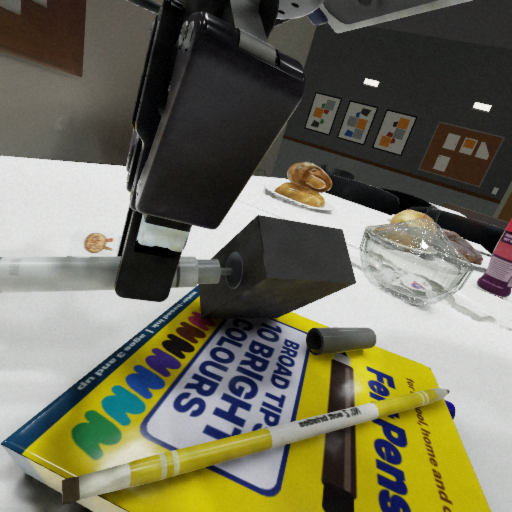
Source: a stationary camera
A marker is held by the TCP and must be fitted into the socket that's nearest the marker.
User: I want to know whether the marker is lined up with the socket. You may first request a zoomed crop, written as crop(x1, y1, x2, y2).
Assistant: crop(160, 220, 260, 320)
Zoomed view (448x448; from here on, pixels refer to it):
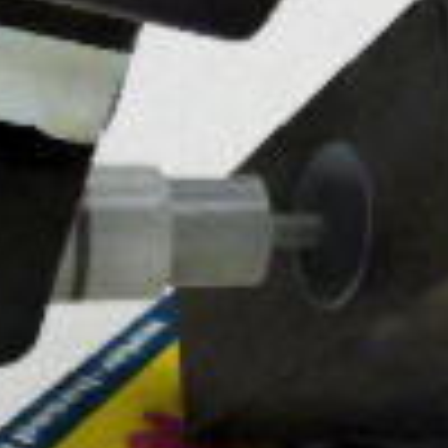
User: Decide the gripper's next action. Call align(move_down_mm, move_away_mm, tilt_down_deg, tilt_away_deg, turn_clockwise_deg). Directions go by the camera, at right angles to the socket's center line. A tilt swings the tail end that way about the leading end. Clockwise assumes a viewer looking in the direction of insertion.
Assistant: align(-0.5, 0.2, -5, -9, 0)
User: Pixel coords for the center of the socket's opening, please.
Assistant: (330, 225)
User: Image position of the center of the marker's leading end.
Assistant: (325, 229)
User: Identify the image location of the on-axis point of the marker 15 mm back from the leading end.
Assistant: (191, 231)
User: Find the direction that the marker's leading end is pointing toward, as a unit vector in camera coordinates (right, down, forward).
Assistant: [0.92, 0.00, 0.39]
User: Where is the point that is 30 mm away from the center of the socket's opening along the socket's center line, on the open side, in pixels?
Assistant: (65, 206)
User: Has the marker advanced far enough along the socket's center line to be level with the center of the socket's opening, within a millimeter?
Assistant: Yes
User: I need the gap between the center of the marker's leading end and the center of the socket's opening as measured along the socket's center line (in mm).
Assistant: 0.7
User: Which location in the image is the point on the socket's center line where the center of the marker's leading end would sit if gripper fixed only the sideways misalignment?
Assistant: (324, 224)
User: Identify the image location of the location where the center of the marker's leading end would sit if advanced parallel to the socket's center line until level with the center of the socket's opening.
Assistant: (330, 229)
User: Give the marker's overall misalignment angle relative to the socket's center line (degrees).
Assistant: 10
